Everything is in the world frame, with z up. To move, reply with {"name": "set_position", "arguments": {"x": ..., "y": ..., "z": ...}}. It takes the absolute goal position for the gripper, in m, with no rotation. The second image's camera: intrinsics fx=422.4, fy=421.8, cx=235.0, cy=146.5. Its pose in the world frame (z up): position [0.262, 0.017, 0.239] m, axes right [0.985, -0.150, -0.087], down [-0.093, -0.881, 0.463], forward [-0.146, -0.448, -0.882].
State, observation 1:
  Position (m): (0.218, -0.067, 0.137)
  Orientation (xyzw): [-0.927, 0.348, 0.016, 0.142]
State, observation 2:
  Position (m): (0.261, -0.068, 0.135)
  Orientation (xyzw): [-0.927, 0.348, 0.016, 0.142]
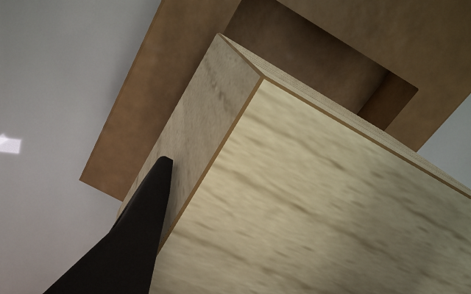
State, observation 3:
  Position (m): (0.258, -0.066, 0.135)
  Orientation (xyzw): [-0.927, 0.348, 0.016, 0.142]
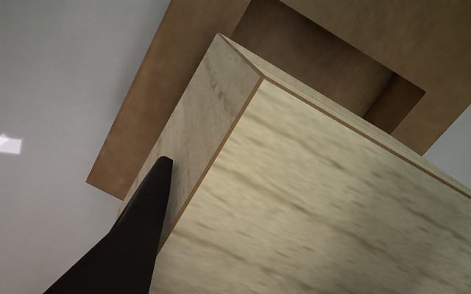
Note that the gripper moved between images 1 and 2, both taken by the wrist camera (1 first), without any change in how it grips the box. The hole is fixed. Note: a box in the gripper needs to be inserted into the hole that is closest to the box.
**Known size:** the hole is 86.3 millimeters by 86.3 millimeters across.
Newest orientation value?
[-0.927, 0.348, 0.016, 0.142]
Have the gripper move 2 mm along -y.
{"name": "set_position", "arguments": {"x": 0.258, "y": -0.068, "z": 0.135}}
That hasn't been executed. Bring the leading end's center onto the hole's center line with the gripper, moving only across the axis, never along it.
{"name": "set_position", "arguments": {"x": 0.275, "y": -0.058, "z": 0.135}}
